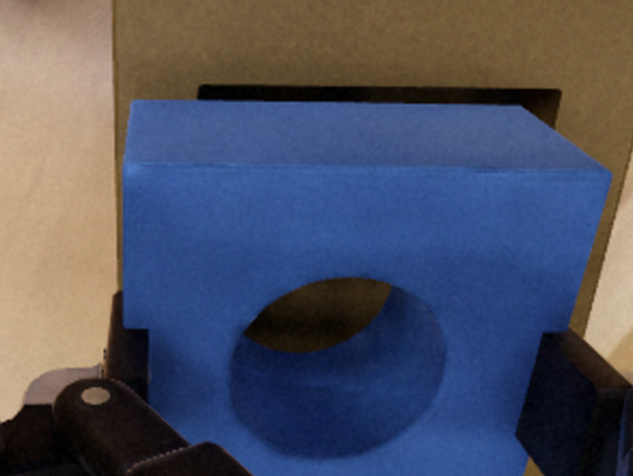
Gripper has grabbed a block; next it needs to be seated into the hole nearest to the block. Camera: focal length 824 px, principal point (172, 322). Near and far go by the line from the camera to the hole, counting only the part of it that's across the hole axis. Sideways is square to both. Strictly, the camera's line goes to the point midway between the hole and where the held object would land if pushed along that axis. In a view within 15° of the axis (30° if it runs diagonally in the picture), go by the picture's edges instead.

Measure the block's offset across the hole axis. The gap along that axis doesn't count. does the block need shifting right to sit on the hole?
yes

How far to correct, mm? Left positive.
-12.2 mm

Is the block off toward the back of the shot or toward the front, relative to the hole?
Toward the front

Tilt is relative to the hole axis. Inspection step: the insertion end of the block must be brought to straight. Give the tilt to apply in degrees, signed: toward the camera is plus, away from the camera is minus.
-4.1°

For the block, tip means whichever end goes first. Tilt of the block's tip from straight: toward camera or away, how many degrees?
Toward, 4.1°
